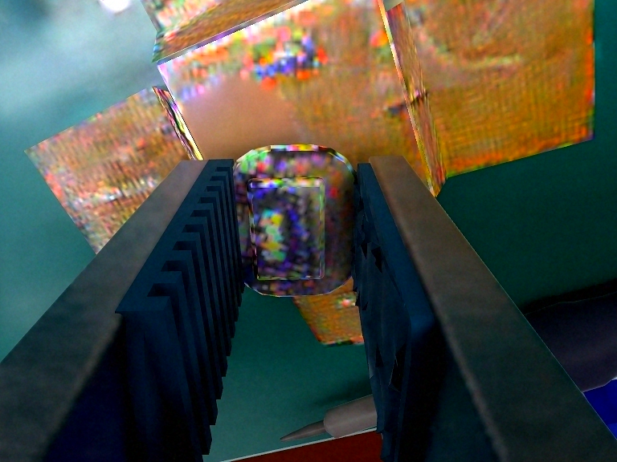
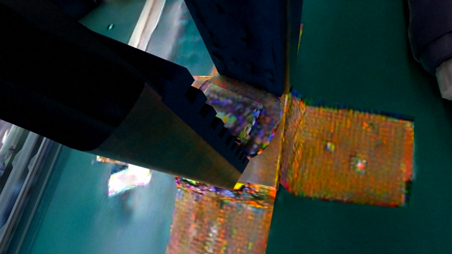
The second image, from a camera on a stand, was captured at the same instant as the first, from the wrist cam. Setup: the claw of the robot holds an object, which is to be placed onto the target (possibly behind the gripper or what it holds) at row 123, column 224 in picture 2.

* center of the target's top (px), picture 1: (303, 135)
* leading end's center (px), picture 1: (294, 225)
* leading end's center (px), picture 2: (230, 113)
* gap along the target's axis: 21.9 mm
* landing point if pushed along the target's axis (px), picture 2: (244, 134)
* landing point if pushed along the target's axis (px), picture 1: (301, 180)

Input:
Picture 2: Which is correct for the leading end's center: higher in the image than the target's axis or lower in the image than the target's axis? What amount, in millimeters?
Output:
5.7 mm lower

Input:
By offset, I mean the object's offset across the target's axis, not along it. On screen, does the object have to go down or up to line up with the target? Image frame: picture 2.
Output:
Up

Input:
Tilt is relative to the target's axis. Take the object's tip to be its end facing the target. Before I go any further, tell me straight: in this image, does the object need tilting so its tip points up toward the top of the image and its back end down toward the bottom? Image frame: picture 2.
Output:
Yes

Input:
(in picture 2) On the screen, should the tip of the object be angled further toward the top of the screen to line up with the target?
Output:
Yes
